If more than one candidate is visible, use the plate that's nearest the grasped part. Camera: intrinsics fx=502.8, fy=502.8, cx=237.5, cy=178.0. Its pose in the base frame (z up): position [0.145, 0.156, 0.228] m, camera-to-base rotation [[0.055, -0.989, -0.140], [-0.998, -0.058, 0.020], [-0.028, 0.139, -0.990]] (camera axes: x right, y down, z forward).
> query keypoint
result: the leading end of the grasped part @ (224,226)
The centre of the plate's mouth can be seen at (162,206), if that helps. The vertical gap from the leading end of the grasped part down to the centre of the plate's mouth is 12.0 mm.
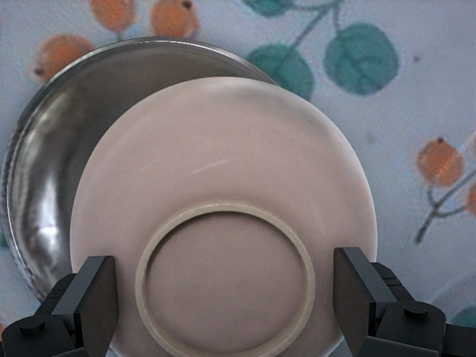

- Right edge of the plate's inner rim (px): (319,207)
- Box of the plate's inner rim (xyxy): [8, 47, 317, 352]
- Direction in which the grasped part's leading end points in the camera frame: [-0.03, -0.22, 0.97]
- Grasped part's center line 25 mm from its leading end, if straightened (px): (220,242)
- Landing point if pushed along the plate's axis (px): (226,219)

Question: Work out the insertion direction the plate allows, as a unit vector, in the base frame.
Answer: [0.00, 0.00, -1.00]

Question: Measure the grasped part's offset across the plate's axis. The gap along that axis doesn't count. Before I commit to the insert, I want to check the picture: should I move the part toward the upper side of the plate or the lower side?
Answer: Move it toward the upper side in the picture.

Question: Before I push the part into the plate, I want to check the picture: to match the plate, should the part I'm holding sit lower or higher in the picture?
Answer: higher

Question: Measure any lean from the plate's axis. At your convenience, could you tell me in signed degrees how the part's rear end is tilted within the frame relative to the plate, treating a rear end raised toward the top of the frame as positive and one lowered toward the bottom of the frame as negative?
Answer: -5°

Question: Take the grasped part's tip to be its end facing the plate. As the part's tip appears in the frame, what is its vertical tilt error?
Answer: Tip tilted up

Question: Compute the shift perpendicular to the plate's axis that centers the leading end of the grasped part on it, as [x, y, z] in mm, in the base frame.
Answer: [4.1, 27.6, 0.0]

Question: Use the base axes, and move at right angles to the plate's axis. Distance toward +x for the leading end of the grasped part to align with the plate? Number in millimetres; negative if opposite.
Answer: 4.1

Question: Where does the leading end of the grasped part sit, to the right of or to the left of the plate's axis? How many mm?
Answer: 27.3 mm right

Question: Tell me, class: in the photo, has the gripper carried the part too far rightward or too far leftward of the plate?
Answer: It has carried it too far rightward.

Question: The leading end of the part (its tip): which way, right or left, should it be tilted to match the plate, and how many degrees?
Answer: Right, 3°

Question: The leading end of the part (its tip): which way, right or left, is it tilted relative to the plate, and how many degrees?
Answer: Left, 3°

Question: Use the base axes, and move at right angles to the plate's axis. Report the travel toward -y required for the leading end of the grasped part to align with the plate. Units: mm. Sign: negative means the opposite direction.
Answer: -27.6
